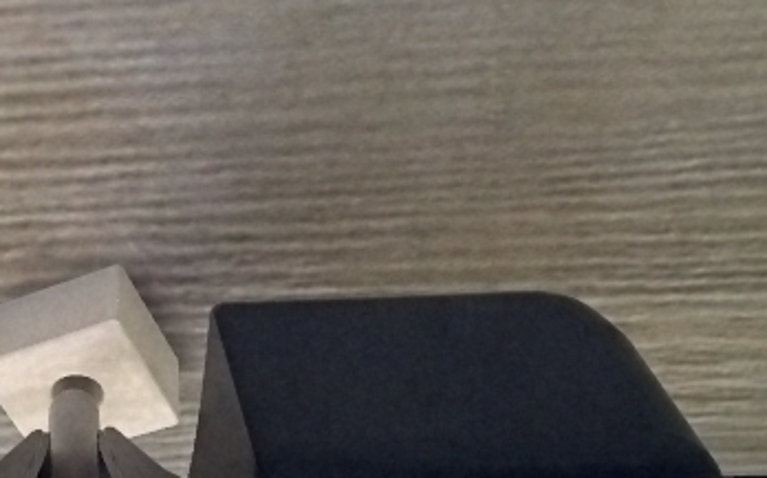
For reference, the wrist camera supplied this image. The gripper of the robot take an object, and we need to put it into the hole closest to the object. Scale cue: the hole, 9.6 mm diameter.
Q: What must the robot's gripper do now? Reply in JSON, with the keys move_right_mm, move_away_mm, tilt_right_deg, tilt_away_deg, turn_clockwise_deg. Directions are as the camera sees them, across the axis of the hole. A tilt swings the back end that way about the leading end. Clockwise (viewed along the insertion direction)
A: {"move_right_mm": 0.4, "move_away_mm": 9.3, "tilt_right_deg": -2, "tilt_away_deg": 28, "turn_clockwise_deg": 0}
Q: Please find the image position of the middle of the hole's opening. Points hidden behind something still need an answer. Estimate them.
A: (77, 395)
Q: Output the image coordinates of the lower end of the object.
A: (74, 413)
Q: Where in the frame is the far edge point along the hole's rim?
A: (76, 414)
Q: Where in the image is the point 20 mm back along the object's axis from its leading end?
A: (74, 468)
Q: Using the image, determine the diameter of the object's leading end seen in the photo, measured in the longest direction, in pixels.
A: 52 px
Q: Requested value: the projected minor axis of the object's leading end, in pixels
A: 50 px
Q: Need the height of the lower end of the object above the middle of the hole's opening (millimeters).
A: 12 mm
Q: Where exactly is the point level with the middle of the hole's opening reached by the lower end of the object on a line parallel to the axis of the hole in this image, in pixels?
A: (78, 359)
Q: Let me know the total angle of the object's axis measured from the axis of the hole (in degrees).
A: 27.8 degrees
